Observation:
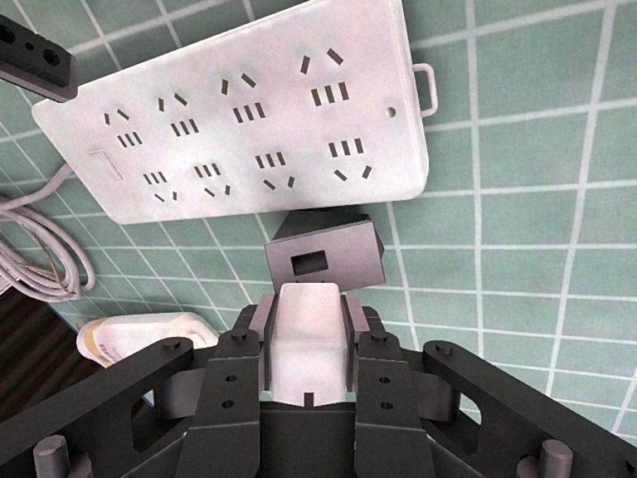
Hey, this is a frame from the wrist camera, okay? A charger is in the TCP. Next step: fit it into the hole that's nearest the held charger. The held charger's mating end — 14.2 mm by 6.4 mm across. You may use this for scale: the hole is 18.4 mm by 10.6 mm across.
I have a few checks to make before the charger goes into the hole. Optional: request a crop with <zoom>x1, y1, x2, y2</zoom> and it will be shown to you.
<zoom>250, 200, 390, 340</zoom>
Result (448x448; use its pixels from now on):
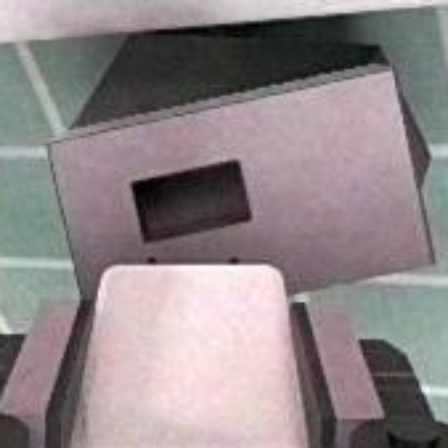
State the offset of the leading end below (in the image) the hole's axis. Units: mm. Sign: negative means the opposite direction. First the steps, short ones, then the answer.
Leading end at (193, 275), hole at (191, 201)
Gap along the axis ≈ 10.8 mm
Pushed straight in, it lands at (194, 262)
Its miss has a component of 61.1 px toward the bottom of the picture
Scale that way ≈ 6.04 px/mm
Offset = 61.1 / 6.04 = 10.1 mm
Final answer: 10.1
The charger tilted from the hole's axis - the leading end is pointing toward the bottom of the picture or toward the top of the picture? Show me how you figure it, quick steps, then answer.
Leading end at (193, 275)
30 mm back along its center line: (191, 369)
If it were straight, that would be at (187, 319)
The difference has a component of 51.4 px toward the bottom of the picture
At about 7.51 px/mm, that's 51.4 / 7.51 = 6.8 mm
Its tail end leans asin(6.8 / 30) = 13° that way, so its leading end points toward the top of the picture
Final answer: Up
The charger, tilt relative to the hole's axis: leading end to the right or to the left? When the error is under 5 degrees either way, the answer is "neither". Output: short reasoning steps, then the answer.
Leading end at (193, 275)
30 mm back along its center line: (191, 369)
If it were straight, that would be at (187, 319)
The difference has a component of 3.9 px to the right
At about 7.62 px/mm, that's 3.9 / 7.62 = 0.5 mm
Its tail end leans asin(0.5 / 30) = 1° that way, so its leading end points to the left
Final answer: neither
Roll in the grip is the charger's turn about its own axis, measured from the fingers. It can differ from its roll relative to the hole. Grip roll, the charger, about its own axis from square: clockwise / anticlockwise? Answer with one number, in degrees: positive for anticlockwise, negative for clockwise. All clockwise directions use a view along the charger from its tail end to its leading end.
1
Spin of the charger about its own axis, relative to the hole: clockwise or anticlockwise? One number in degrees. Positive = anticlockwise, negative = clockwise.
-13
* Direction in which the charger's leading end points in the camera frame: [-0.02, -0.29, 0.96]
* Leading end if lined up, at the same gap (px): (189, 210)
